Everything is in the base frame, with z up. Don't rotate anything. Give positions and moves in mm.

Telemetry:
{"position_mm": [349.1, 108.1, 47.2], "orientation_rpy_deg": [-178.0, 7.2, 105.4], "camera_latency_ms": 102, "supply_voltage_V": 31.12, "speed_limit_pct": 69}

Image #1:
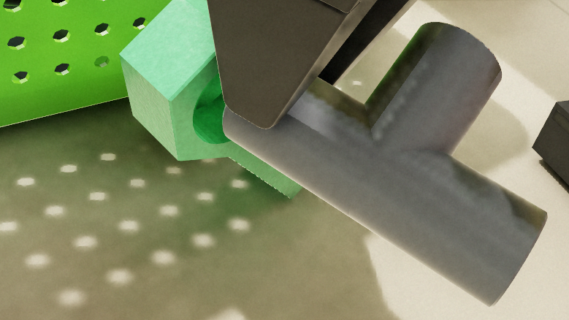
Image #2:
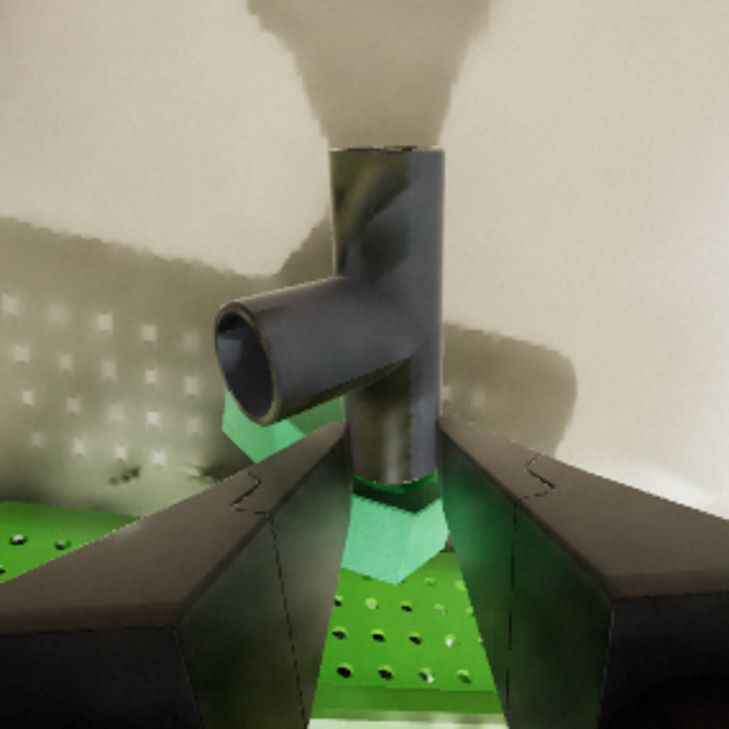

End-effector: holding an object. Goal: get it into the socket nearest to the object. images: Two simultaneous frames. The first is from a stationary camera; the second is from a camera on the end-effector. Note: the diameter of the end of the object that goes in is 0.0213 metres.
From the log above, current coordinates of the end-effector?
[349.1, 108.1, 47.2]
